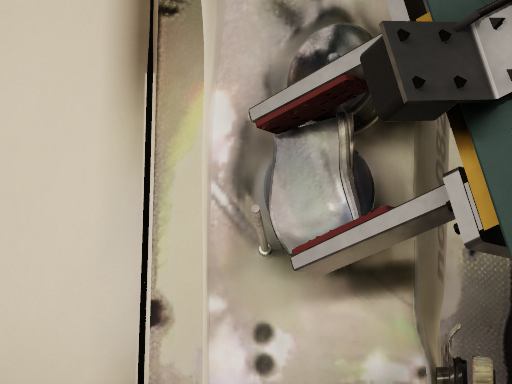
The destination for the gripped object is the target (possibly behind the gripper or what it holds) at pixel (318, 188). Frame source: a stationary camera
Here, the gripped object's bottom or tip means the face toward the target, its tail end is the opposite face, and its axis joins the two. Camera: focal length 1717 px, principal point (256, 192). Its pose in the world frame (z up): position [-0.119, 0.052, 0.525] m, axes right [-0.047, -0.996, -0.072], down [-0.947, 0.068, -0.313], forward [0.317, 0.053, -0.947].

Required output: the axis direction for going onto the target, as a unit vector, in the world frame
[0.00, 0.00, -1.00]
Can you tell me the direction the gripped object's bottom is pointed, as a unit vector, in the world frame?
[-0.01, 0.01, -1.00]
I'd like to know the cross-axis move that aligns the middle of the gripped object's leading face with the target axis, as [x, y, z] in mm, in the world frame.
[0.5, -1.8, 0.0]
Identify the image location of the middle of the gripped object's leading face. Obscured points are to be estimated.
(313, 186)
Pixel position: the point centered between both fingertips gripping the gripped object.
(286, 191)
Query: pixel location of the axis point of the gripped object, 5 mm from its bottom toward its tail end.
(312, 181)
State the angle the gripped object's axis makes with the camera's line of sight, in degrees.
19
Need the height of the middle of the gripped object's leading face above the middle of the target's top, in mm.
5
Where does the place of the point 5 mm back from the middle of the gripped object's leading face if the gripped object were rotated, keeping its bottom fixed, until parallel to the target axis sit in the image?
(312, 181)
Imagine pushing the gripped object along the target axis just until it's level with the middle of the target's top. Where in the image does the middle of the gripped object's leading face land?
(313, 190)
